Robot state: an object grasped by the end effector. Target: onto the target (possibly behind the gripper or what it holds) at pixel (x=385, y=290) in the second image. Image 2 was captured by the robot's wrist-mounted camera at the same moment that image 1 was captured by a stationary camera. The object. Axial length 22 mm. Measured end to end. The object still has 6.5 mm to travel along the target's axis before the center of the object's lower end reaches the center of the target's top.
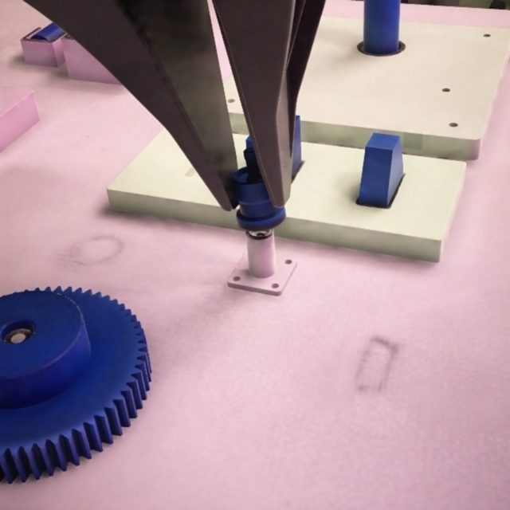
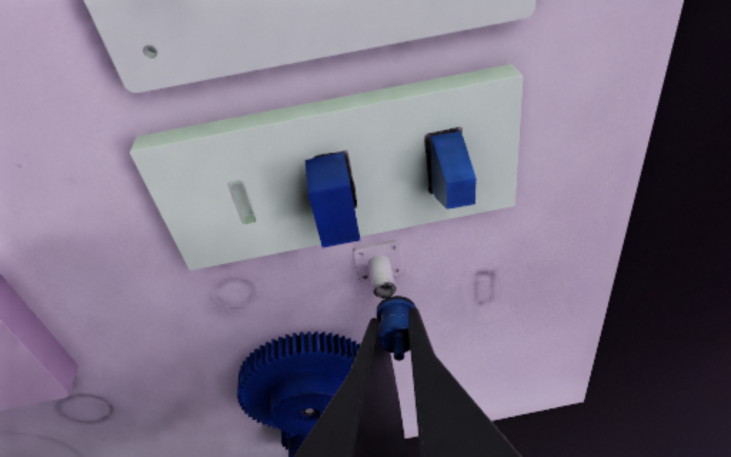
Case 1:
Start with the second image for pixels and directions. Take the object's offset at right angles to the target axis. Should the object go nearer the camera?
Yes
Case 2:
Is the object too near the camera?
No
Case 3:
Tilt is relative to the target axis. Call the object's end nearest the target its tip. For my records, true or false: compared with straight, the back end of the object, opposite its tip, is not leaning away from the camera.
True
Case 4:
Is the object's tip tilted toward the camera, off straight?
No.
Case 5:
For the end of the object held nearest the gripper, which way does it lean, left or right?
left
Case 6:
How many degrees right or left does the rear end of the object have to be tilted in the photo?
7° right.
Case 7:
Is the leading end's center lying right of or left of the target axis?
Right
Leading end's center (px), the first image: (261, 220)
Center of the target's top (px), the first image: (259, 230)
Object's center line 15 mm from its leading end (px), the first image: (253, 172)
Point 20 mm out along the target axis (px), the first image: (255, 172)
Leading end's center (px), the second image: (396, 309)
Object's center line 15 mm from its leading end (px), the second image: (398, 341)
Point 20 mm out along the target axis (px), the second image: (395, 334)
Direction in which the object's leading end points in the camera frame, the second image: [0.01, -0.58, 0.82]
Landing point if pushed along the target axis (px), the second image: (393, 296)
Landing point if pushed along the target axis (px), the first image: (263, 238)
